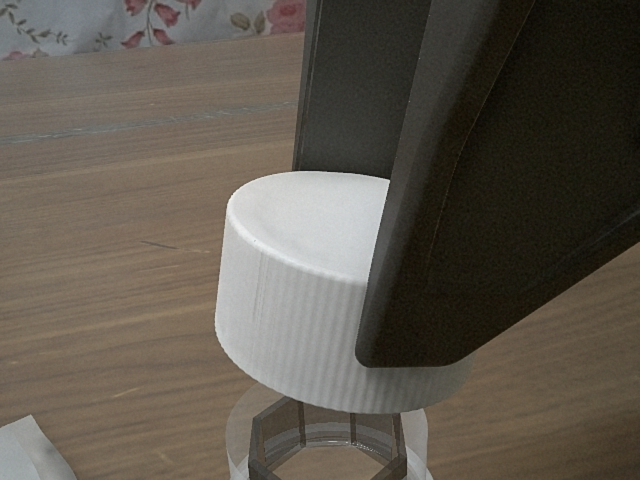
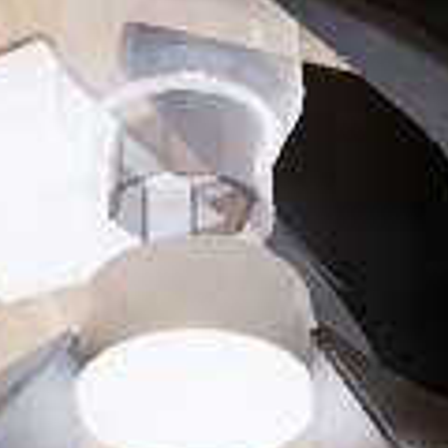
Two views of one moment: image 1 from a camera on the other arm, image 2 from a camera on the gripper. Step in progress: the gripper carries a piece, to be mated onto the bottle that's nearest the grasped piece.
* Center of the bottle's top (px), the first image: [326, 436]
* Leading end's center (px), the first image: [344, 331]
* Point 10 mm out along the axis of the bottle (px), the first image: [324, 386]
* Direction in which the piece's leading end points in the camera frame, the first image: [-0.15, 0.90, 0.41]
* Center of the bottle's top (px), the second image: [181, 210]
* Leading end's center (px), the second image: [195, 311]
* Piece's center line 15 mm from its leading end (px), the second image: [195, 388]
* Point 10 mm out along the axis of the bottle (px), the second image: [181, 260]
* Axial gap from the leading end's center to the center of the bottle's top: 21 mm
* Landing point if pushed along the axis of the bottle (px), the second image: [193, 201]
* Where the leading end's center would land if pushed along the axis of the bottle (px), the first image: [347, 442]

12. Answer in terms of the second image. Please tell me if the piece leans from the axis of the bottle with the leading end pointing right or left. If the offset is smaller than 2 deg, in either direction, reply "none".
none

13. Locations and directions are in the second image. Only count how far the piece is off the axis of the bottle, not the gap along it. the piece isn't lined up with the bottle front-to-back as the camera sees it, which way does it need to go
back, away from the camera

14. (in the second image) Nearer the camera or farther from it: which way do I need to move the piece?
Farther from it.

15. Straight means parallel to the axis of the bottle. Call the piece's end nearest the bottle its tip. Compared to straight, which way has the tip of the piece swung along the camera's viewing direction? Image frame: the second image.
Away from the camera

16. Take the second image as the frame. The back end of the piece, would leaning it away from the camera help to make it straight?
Yes

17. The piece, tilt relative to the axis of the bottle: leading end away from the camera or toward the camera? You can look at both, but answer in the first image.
Toward
